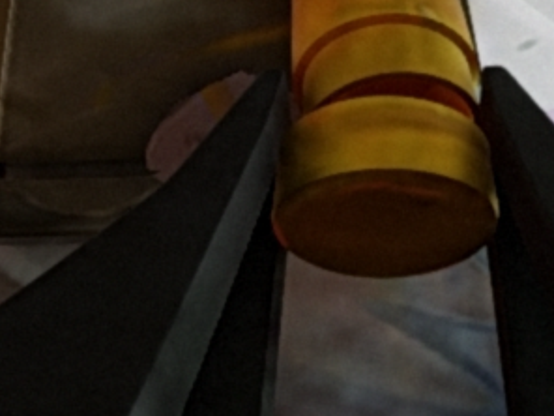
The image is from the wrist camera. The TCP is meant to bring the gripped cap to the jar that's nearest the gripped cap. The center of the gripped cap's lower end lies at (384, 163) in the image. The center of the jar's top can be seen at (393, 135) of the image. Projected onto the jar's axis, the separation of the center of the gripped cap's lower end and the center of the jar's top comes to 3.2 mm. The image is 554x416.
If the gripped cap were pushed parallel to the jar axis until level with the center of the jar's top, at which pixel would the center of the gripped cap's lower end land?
(382, 145)
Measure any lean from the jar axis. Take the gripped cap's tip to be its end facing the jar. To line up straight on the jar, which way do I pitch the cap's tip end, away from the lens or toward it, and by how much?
Away from the lens, 4°
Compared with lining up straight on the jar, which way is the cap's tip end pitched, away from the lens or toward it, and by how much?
Toward the lens, 4°
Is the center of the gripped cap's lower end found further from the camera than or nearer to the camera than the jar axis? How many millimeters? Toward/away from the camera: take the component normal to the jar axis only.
Further, 1.8 mm
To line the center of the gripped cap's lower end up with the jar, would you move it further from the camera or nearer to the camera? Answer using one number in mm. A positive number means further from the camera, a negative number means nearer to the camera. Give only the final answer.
-1.8
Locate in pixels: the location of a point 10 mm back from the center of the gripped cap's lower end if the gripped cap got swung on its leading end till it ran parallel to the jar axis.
(392, 221)
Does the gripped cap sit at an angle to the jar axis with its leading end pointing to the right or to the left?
Right
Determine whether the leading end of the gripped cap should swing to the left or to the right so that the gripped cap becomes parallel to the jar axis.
Left
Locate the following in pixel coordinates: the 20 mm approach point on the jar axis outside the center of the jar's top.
(412, 255)
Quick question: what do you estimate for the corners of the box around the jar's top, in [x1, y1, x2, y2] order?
[304, 72, 481, 189]
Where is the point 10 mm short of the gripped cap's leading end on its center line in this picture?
(385, 224)
